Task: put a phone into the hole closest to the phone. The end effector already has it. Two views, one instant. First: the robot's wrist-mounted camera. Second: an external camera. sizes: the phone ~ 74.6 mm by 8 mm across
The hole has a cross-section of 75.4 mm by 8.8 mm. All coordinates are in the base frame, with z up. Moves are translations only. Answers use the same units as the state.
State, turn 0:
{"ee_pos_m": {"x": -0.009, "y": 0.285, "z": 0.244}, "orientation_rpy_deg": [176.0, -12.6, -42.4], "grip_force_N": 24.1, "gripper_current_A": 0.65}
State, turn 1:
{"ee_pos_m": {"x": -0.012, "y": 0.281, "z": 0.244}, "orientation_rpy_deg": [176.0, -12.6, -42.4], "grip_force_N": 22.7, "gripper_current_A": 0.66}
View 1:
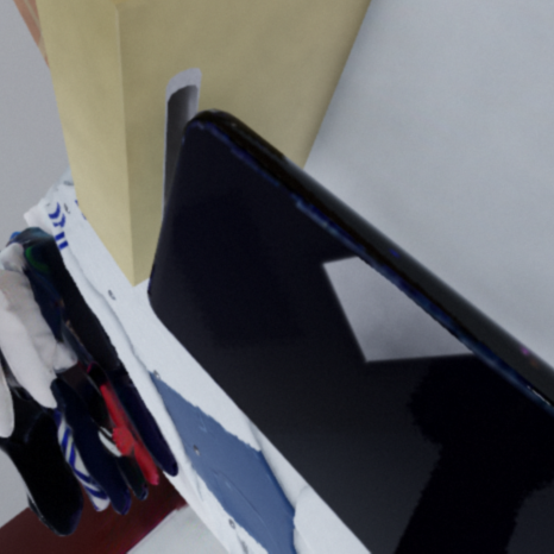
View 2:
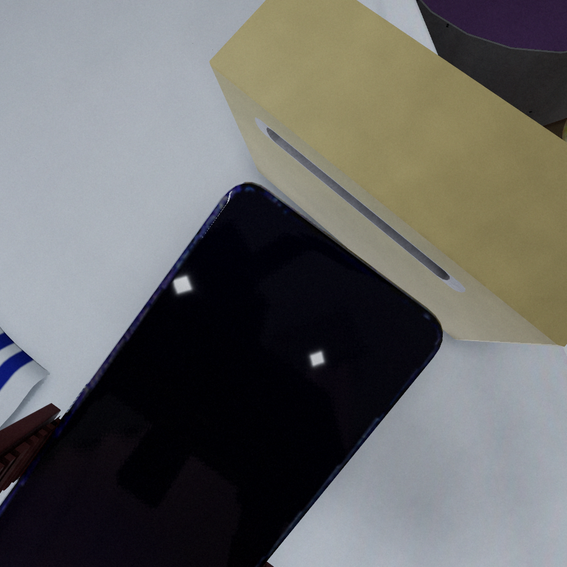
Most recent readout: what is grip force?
22.7 N
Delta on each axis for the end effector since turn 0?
{"x": -0.003, "y": -0.004, "z": 0.000}
